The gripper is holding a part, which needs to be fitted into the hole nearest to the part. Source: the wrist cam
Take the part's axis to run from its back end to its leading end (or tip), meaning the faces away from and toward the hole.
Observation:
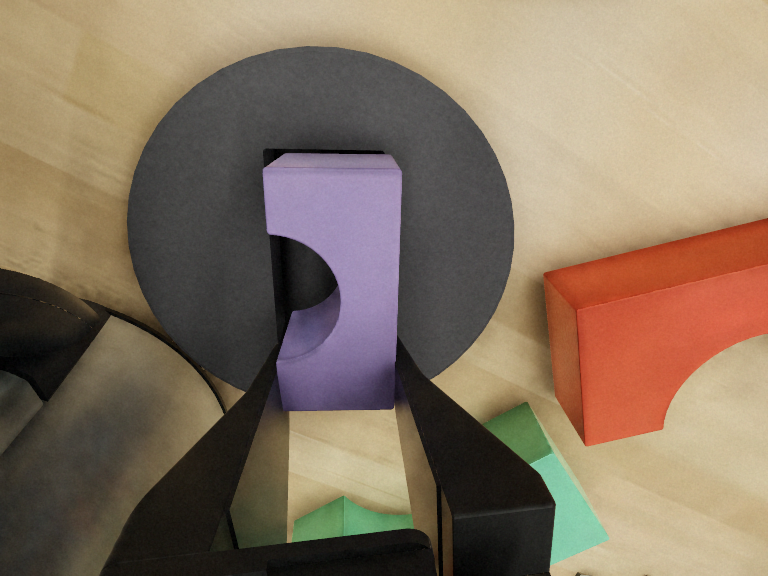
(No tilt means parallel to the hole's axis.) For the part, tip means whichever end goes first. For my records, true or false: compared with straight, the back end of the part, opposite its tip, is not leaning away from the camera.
True
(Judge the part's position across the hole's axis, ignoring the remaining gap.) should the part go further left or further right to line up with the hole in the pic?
further left
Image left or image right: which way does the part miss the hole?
Image right
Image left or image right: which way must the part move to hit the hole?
Image left
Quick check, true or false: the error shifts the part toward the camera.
True
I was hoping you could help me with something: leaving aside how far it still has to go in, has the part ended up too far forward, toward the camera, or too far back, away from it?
forward
